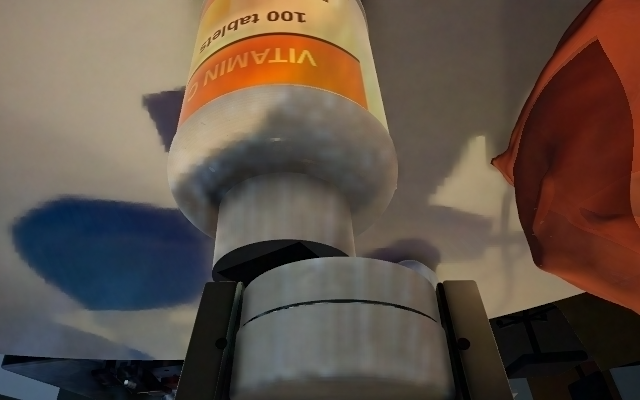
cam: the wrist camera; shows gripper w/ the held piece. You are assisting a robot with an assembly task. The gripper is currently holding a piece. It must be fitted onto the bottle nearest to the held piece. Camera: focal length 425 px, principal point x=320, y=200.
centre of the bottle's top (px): x=285, y=277
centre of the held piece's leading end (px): x=338, y=304
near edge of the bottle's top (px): x=280, y=238
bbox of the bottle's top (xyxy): [211, 238, 357, 306]
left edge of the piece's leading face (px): x=243, y=304
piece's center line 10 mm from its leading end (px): x=340, y=355
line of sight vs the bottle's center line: 63.1°
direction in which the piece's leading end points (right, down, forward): [0.00, -0.79, 0.61]
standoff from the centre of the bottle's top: 8 mm
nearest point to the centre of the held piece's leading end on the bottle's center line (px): x=285, y=312
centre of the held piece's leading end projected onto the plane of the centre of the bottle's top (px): x=335, y=269
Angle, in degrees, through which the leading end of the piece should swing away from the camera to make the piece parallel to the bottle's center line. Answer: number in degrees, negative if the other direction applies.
-0.6
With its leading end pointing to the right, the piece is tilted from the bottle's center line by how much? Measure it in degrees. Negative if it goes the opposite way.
3.1
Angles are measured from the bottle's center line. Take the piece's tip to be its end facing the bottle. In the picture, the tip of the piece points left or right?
right
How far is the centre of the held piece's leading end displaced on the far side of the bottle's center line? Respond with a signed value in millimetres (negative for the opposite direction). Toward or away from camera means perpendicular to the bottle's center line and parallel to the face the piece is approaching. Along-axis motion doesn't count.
-2
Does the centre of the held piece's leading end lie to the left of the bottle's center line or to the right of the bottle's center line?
right
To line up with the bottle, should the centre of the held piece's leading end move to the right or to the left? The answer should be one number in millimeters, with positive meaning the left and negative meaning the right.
11
